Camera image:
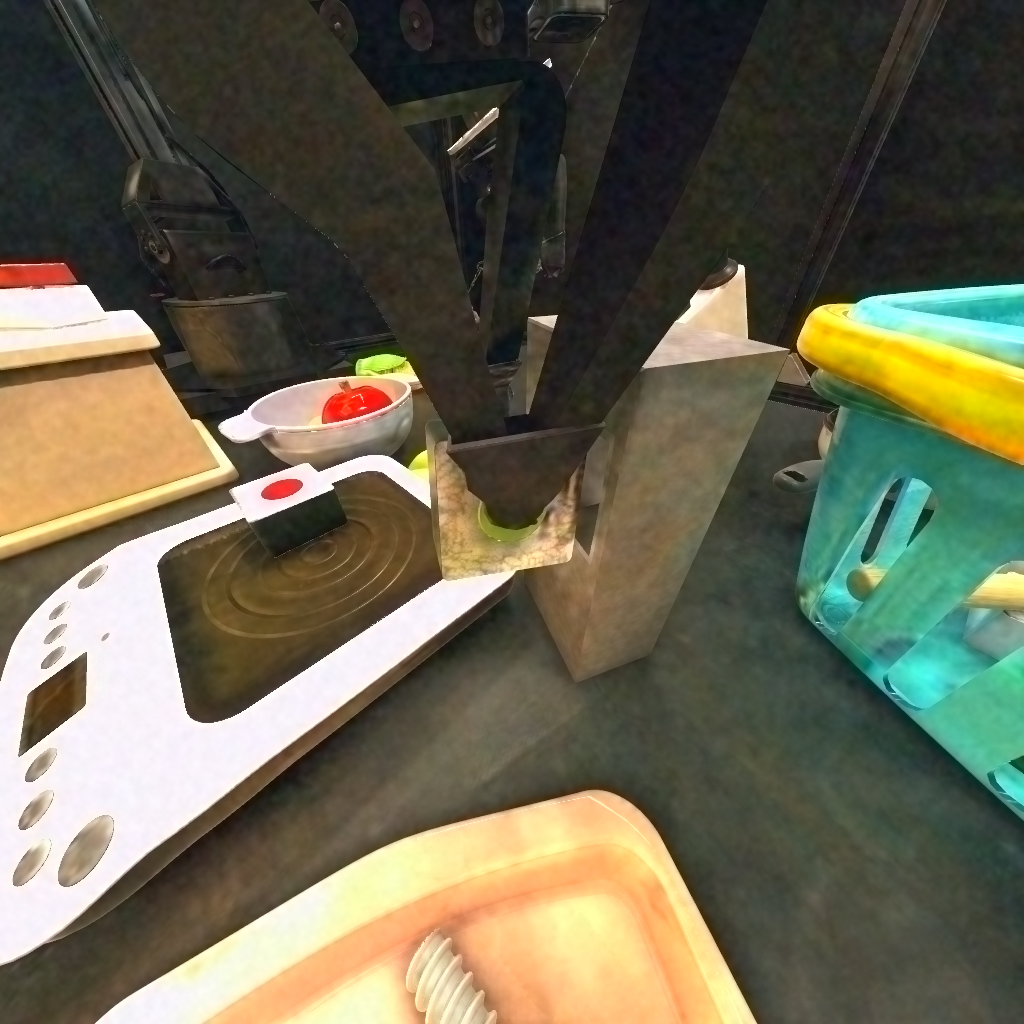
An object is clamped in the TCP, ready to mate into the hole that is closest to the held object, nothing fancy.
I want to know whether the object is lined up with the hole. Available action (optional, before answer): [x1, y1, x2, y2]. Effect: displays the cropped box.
[370, 320, 690, 640]
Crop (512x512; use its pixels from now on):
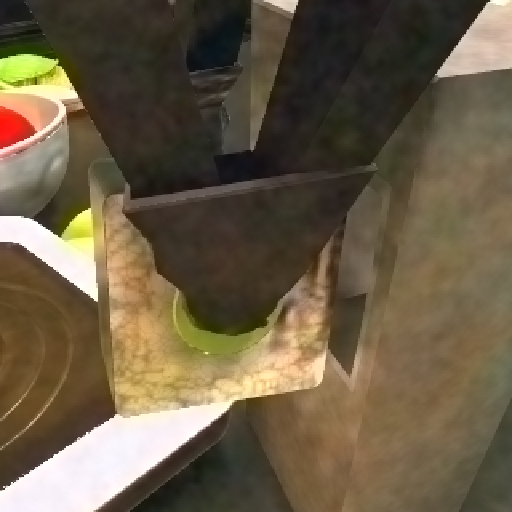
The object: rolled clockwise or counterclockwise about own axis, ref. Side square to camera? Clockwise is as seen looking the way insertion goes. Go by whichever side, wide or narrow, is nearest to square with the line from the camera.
clockwise
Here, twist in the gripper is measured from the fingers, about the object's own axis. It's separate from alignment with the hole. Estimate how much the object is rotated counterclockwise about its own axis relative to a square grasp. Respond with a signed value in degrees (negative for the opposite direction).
+12.2
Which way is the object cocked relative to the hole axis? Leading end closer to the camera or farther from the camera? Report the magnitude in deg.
2.3 degrees farther
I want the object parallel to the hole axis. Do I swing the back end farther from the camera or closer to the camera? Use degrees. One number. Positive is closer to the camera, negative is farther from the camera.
-2.3
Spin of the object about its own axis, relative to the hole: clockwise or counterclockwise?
counterclockwise
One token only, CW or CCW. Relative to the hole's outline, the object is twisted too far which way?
CCW
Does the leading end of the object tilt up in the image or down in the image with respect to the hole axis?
down
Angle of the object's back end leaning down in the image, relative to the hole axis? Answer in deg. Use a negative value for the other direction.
-6.7
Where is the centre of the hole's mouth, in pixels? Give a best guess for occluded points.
(333, 265)
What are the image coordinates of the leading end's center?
(307, 269)
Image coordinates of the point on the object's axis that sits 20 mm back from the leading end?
(203, 279)
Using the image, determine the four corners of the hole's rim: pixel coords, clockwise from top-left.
(313, 142), (384, 198), (351, 380), (298, 308)
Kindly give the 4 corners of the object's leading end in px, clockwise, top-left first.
(293, 155), (352, 184), (322, 386), (276, 330)
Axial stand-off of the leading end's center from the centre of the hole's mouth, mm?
5.2 mm
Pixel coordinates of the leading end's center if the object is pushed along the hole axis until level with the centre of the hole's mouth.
(333, 264)
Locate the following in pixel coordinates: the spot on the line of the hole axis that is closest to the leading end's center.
(307, 270)
